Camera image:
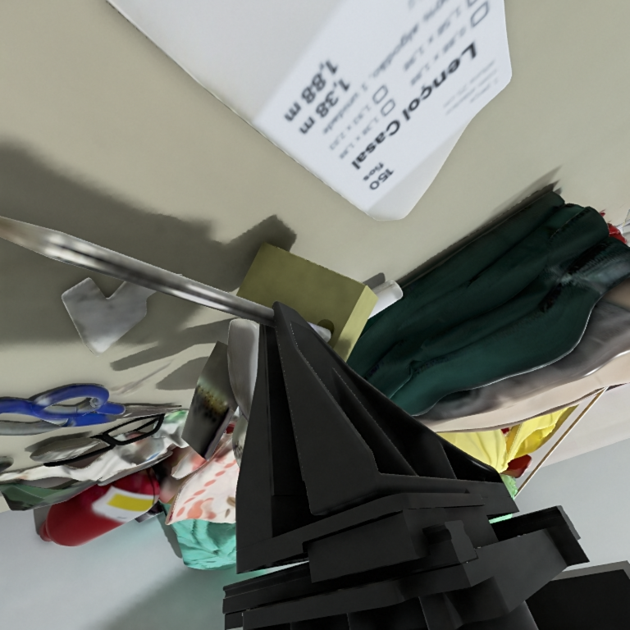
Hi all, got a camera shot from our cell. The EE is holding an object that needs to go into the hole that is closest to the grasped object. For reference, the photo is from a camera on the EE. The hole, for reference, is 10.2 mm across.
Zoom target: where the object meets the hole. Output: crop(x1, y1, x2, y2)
crop(270, 290, 370, 390)
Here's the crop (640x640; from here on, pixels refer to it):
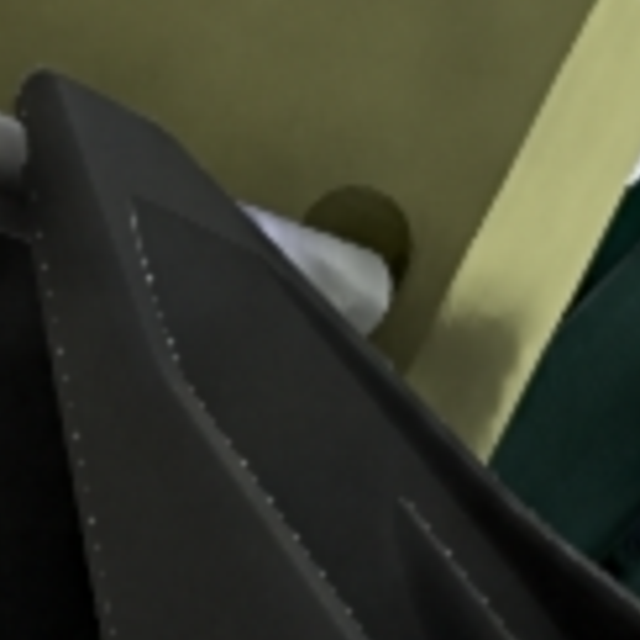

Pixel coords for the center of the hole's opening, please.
(351, 249)

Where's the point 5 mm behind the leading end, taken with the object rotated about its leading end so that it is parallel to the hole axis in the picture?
(330, 285)

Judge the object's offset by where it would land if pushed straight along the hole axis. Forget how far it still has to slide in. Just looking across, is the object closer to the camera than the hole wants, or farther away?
closer

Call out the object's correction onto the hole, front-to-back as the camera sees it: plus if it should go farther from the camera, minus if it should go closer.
+2.8 mm

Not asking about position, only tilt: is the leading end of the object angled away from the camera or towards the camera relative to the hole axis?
Towards

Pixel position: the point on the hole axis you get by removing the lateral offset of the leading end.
(338, 243)

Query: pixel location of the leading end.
(355, 294)

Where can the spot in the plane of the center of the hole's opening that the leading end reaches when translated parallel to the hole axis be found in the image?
(368, 298)

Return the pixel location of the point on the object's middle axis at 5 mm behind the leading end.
(313, 280)

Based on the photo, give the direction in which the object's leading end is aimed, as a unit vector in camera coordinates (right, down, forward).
[0.67, 0.26, 0.70]

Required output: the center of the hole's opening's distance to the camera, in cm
15.6 cm
